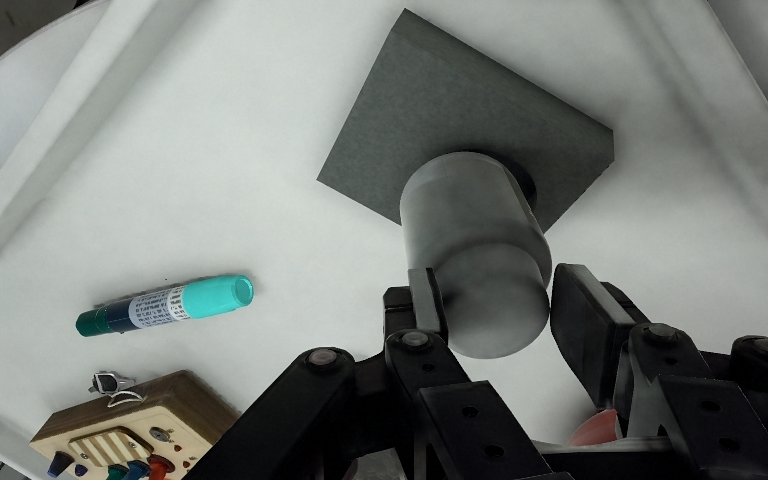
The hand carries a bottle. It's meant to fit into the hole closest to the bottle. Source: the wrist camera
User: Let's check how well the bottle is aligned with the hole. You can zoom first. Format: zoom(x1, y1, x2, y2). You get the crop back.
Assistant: zoom(310, 50, 660, 400)
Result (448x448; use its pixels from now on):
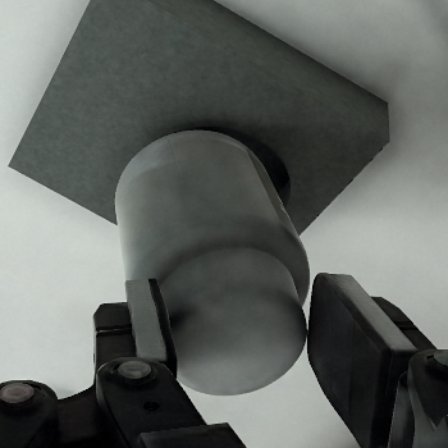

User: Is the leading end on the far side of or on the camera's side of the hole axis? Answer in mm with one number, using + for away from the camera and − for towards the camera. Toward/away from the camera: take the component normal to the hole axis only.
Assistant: -2.7

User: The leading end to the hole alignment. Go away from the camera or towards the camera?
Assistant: away

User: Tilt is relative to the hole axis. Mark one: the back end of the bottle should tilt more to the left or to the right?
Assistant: left

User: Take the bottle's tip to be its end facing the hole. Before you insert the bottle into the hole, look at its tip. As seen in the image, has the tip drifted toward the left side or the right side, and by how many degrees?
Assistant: The left side, 15 degrees

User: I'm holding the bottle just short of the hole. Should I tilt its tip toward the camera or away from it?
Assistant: Toward the camera.

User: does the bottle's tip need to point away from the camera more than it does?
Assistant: no
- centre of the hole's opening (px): (213, 186)
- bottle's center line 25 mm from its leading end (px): (203, 236)
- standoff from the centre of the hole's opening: 10.3 mm
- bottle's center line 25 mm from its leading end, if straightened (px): (175, 250)
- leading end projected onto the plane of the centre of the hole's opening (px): (195, 174)
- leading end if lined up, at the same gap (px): (208, 207)
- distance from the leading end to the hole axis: 6.6 mm
